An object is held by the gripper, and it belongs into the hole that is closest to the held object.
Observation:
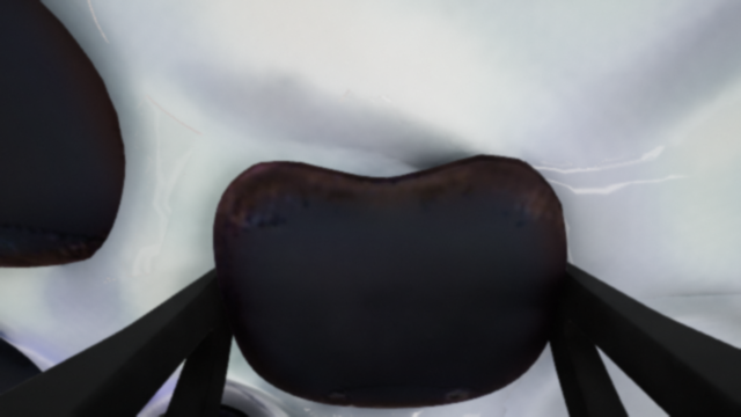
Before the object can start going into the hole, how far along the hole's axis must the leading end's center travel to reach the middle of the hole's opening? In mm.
3.9 mm

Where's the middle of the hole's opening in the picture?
[364, 306]

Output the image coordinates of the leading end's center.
[386, 293]

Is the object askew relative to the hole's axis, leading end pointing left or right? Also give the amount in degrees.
0.9° left

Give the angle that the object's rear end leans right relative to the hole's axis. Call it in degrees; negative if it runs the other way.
0.9

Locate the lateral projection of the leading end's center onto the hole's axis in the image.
[363, 317]

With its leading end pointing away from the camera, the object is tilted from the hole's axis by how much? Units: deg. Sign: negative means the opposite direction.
-1.3

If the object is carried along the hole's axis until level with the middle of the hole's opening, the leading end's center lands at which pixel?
[386, 282]

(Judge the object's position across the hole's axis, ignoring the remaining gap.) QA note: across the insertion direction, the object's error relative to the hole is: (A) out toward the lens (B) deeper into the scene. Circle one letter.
A

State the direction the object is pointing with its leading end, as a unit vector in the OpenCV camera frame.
[0.03, -0.56, 0.83]

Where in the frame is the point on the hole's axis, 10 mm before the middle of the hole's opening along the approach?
[362, 336]

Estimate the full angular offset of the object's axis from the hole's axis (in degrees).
1.5
